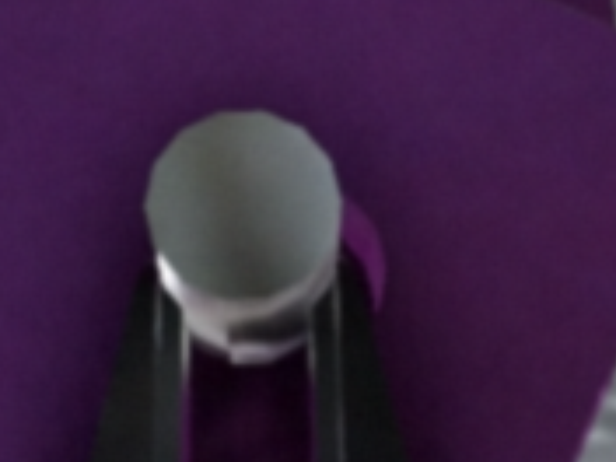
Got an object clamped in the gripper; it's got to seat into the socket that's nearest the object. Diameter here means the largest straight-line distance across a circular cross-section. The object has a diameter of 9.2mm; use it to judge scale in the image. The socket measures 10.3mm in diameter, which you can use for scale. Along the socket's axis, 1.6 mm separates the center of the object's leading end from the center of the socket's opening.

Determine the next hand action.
Move the object 2 mm right and 1 mm toward the top of the picture. Then push it straight in.
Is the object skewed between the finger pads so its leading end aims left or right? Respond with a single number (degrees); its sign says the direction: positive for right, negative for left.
0.7
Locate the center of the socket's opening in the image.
(290, 269)
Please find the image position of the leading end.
(249, 279)
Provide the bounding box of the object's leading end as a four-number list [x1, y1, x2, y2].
[164, 198, 334, 362]
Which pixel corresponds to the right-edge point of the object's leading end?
(335, 279)
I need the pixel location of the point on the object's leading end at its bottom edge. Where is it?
(250, 364)
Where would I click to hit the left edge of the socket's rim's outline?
(195, 269)
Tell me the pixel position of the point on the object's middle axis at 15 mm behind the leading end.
(244, 217)
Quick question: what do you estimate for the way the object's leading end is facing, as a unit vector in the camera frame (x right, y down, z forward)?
[0.04, 0.28, 0.96]
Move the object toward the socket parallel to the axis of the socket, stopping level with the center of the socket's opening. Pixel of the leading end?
(249, 285)
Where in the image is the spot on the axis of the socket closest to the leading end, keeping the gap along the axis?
(291, 263)
